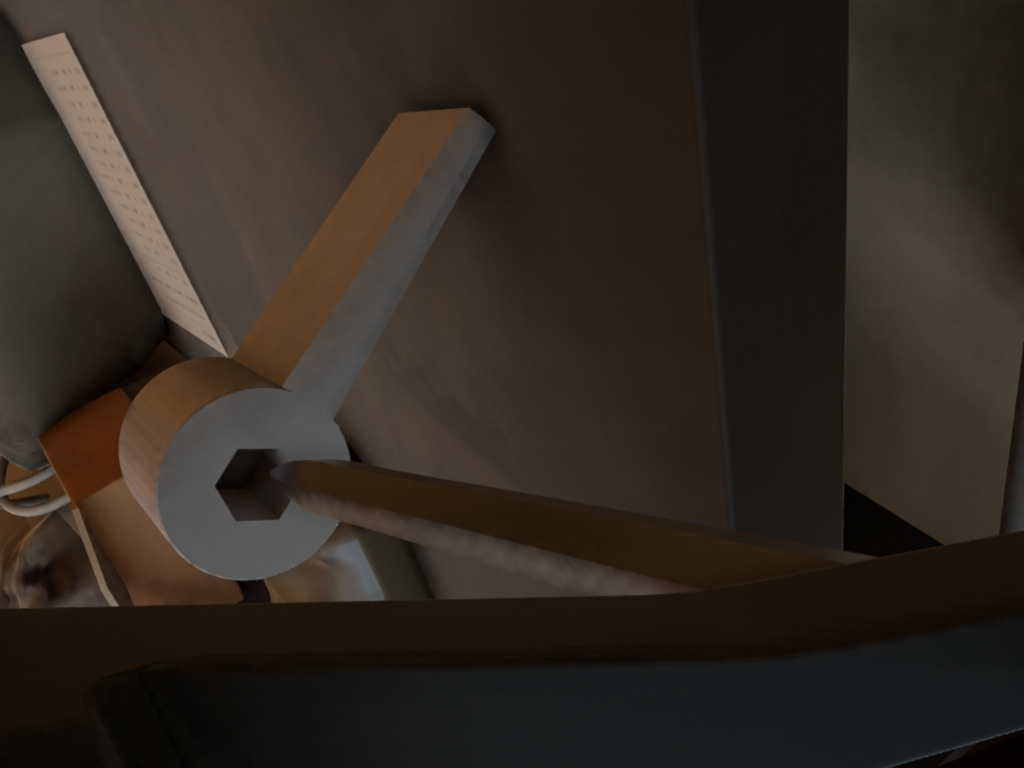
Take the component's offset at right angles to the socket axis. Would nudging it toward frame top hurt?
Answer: Yes
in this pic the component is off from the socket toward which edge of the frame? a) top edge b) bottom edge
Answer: a
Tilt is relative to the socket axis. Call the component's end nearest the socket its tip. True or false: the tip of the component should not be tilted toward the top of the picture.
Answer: False
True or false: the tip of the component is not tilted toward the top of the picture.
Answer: True
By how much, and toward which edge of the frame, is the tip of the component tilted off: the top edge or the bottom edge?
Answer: 9° toward the bottom edge
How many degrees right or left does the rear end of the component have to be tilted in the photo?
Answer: 3° left.
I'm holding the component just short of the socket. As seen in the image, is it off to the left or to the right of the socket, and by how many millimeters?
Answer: To the left, 1.0 mm
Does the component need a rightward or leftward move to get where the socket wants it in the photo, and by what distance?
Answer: Rightward, 1.0 mm
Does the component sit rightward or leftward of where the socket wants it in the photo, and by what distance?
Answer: Leftward, 1.0 mm
